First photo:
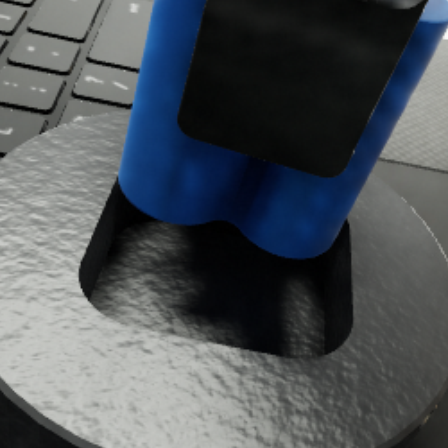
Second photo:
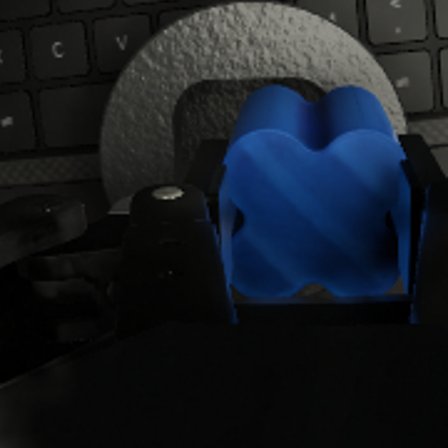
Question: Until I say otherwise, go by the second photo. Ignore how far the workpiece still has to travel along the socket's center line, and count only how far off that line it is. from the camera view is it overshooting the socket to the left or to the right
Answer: to the right
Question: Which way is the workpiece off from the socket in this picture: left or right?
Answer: right
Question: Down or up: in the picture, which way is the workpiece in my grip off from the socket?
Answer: up
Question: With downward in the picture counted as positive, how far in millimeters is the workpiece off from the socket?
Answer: -1 mm
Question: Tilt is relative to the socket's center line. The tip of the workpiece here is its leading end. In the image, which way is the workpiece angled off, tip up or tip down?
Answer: Tip up
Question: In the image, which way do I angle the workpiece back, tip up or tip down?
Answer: Tip down
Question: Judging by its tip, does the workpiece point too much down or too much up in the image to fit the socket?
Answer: up
